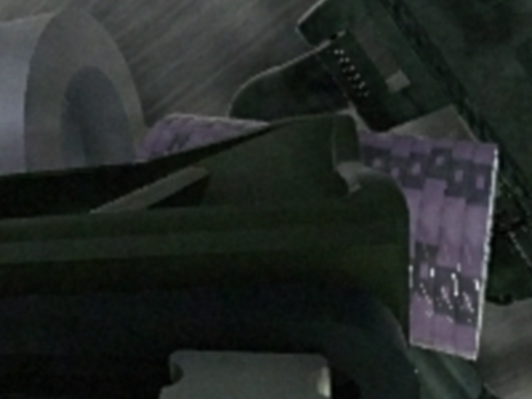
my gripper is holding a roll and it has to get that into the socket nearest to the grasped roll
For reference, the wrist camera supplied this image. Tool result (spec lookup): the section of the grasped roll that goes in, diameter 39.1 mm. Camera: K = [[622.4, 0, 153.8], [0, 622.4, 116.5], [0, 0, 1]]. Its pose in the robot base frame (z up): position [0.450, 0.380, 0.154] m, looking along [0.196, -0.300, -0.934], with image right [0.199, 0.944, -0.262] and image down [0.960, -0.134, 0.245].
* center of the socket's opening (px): (103, 158)
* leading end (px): (169, 195)
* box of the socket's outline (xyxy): [60, 65, 136, 254]
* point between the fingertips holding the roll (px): (269, 228)
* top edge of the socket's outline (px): (94, 66)
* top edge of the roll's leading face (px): (176, 113)
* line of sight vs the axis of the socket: 67 degrees
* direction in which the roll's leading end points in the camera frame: [-0.86, -0.08, 0.50]
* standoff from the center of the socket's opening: 12 mm
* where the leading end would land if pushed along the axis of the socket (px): (122, 200)
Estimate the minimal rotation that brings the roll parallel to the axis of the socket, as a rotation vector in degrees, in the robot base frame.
[-15, 0, 9]
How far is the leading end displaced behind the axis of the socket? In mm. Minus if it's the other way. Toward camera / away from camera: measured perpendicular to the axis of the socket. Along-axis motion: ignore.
9
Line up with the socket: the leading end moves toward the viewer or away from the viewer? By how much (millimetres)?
9 mm toward
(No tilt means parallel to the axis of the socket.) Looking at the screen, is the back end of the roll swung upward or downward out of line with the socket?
downward
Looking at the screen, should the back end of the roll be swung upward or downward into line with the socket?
upward
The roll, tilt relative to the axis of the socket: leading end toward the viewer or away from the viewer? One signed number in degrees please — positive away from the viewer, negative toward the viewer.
12
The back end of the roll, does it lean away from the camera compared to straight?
No
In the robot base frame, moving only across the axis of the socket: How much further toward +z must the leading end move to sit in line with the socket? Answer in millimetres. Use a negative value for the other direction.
6
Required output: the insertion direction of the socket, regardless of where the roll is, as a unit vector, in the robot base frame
[0.00, -1.00, 0.00]
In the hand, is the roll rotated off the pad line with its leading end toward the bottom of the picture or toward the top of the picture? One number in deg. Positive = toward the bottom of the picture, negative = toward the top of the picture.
-1
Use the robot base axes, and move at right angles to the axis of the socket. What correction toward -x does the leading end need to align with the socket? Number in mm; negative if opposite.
13
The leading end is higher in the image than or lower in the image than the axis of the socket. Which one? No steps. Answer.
lower
